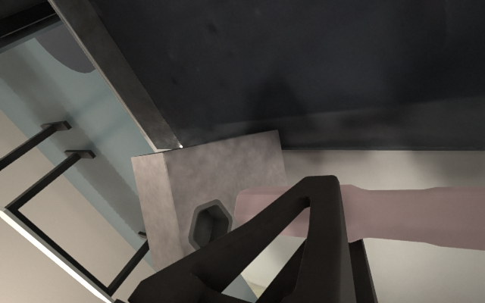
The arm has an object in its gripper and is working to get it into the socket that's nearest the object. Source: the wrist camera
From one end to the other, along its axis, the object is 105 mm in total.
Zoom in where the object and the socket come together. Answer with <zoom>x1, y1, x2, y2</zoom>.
<zoom>140, 33, 410, 303</zoom>
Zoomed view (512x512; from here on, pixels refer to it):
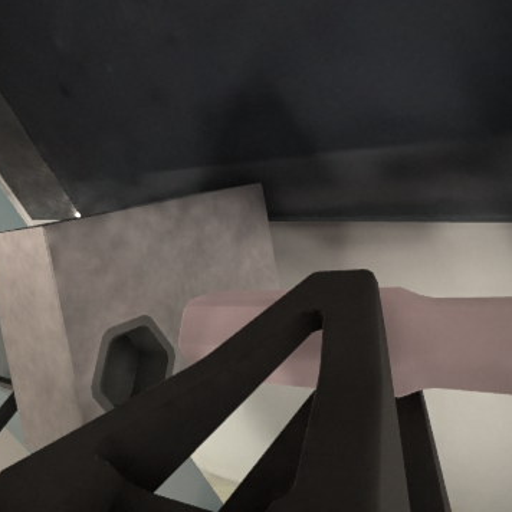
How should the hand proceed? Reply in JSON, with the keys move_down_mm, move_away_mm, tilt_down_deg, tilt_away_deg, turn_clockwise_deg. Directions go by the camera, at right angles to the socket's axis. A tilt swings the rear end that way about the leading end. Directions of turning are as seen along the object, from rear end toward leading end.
{"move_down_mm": 11.9, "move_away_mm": -3.2, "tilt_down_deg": 1, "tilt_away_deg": -2, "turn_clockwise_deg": 0}
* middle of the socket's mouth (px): (136, 371)
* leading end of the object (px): (203, 333)
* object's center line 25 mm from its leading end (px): (282, 336)
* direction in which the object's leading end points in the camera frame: [-0.74, 0.10, 0.66]
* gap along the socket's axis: 21.6 mm
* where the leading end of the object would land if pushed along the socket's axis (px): (149, 329)
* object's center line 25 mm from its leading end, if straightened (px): (280, 338)
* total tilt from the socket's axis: 2°
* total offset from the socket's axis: 12.3 mm
